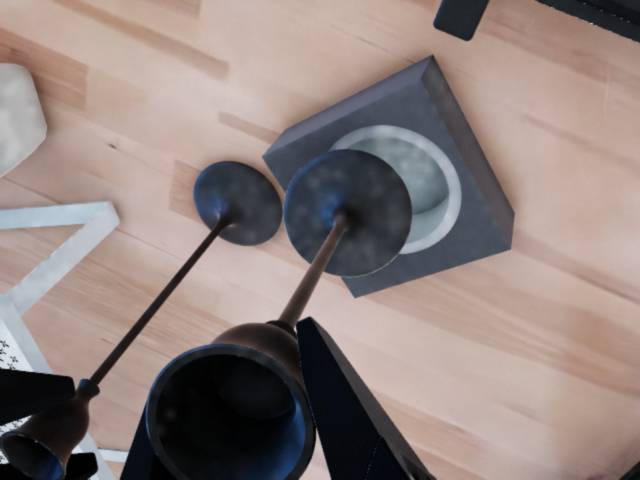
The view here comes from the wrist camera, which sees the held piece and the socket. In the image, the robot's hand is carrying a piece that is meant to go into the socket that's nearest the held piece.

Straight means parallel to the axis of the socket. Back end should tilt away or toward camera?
away
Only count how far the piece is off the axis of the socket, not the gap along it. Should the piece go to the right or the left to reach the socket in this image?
The right
